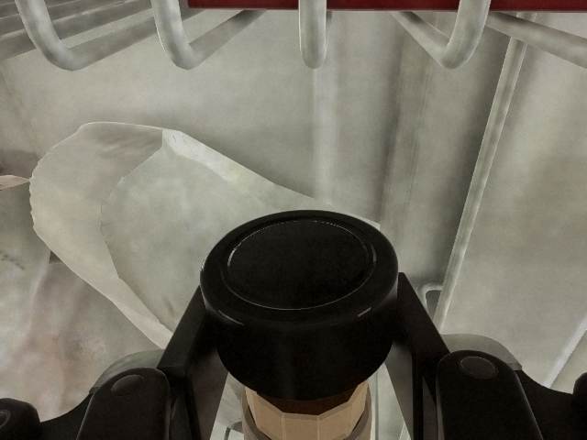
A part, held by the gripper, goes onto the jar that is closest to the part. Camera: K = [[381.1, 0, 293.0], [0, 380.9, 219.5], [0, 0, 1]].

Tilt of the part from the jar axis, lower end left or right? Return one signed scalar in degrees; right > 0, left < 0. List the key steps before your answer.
Lower end at (303,321)
20 mm back along its center line: (297,256)
If it were straight, that would be at (303,259)
The difference has a component of 6.1 px left
At about 4.5 px/mm, that's 6.1 / 4.5 = 1.4 mm
Its tail end leans asin(1.4 / 20) = 4° that way, so its lower end points right
Final answer: 4
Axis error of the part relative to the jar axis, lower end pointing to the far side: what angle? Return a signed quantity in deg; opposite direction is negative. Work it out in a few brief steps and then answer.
If it were straight, the part would be seen about 41° from end-on
It's seen about 45° from end-on
Its tail end leans 45 - 41 = 4° to the far side, so its lower end points to the near side
Final answer: -4
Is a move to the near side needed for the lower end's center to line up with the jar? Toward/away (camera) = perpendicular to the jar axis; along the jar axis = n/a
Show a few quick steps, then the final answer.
Lower end at (303,321), jar at (305,358)
Gap along the axis ≈ 24.6 mm
Pushed straight on, it lands at (303,380)
Its miss has a component of 21.5 px to the near side
Scale that way ≈ 3.0 px/mm
Offset = 21.5 / 3.0 = 7.2 mm
Final answer: no
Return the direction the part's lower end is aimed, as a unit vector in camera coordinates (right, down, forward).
[0.08, 0.86, 0.50]
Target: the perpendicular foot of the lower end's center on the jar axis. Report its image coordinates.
(305,300)
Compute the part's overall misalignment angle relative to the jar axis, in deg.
5
